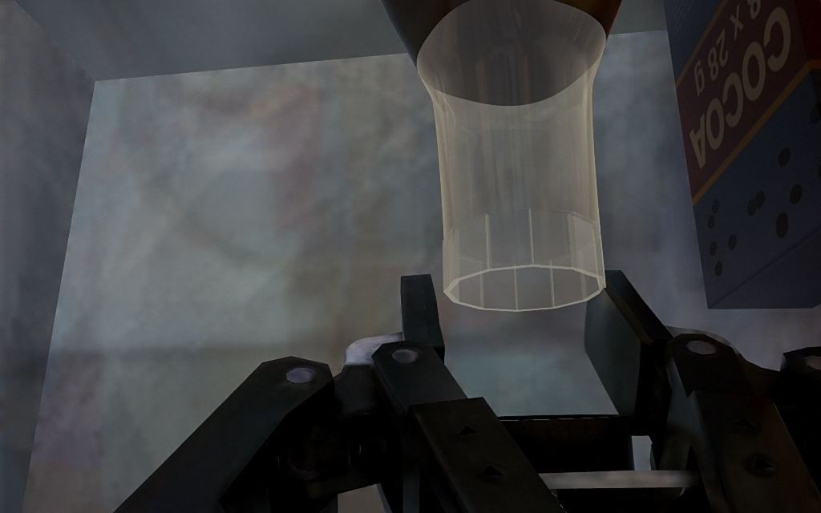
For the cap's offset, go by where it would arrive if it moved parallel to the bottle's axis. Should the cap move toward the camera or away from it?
toward

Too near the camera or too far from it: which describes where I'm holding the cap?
Too far from it.

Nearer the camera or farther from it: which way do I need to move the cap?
Nearer the camera.

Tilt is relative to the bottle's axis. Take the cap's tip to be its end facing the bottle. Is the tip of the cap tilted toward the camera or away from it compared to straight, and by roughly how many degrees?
Toward the camera, 8°

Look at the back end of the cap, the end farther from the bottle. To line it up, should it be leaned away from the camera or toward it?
Toward it

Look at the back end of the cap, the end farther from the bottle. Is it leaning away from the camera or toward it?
Away
